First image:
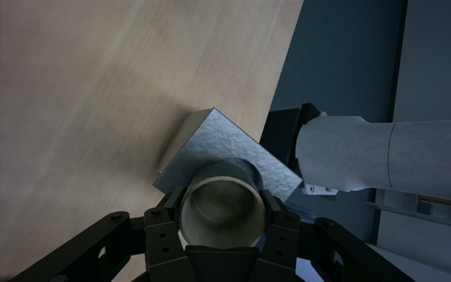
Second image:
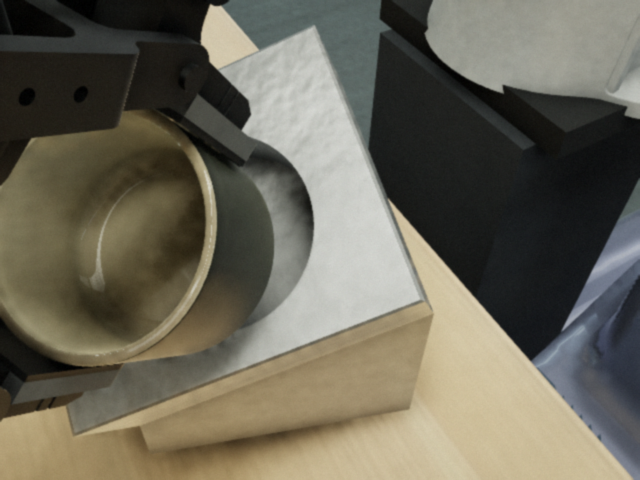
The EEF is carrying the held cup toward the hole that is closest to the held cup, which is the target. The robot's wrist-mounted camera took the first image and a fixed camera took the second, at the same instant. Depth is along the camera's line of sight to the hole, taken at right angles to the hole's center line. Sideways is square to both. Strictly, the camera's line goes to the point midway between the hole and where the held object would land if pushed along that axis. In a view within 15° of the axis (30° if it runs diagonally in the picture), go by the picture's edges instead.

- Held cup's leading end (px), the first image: (222, 194)
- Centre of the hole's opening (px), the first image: (231, 188)
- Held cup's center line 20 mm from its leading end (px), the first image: (222, 205)
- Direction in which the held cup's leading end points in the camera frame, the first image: [-0.01, -0.14, 0.99]
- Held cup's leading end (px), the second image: (177, 250)
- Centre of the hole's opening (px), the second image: (214, 231)
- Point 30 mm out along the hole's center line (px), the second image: (168, 206)
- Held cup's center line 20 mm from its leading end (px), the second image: (137, 240)
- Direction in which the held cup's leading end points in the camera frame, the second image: [0.26, 0.13, 0.96]
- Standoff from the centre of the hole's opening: 0.0131 m
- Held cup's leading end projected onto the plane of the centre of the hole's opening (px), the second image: (196, 257)
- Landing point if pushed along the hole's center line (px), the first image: (221, 188)
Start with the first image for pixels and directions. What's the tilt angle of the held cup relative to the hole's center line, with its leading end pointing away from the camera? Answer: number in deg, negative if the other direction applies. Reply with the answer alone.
+1
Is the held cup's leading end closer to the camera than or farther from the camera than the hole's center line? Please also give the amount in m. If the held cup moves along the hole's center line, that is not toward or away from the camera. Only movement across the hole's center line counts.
0.0024 m closer
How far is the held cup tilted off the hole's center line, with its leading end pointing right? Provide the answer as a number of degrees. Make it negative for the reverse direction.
+4
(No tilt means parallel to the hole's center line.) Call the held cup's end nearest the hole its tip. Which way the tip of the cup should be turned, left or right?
It should be turned to the left.
